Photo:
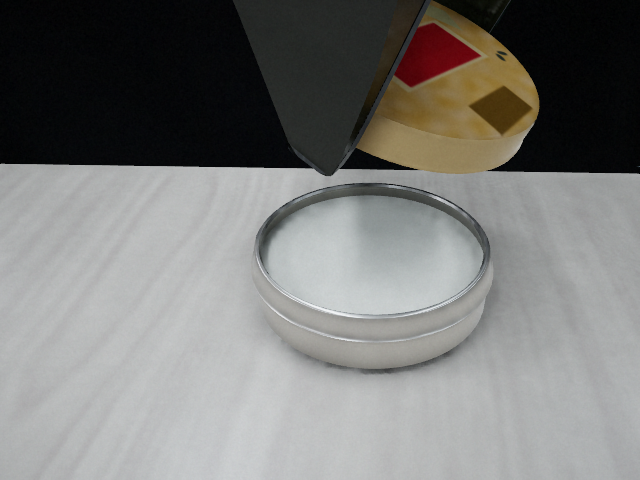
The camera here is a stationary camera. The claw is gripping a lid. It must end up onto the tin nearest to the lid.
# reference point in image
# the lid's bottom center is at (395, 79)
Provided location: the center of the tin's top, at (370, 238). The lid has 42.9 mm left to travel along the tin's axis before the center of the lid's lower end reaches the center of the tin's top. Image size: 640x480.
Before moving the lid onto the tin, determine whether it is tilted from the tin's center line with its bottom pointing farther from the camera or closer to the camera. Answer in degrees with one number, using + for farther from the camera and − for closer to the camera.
10
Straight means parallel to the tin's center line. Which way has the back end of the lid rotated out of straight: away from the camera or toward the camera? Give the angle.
Toward the camera, 10°
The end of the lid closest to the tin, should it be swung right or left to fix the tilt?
It should be swung right.
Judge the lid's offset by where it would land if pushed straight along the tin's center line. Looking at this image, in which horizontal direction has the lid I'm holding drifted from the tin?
To the right.
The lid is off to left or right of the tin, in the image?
Right
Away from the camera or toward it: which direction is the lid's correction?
Toward the camera.
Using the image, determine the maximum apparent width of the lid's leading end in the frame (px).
280 px
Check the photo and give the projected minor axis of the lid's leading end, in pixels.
135 px
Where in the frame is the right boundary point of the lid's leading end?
(520, 121)
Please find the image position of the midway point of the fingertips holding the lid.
(369, 85)
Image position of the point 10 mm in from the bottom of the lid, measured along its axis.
(411, 44)
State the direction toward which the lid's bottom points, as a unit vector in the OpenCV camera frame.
[-0.29, 0.65, 0.70]
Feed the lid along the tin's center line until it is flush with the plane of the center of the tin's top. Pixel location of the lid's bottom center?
(389, 221)
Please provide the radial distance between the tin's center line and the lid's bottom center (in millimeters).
11 mm
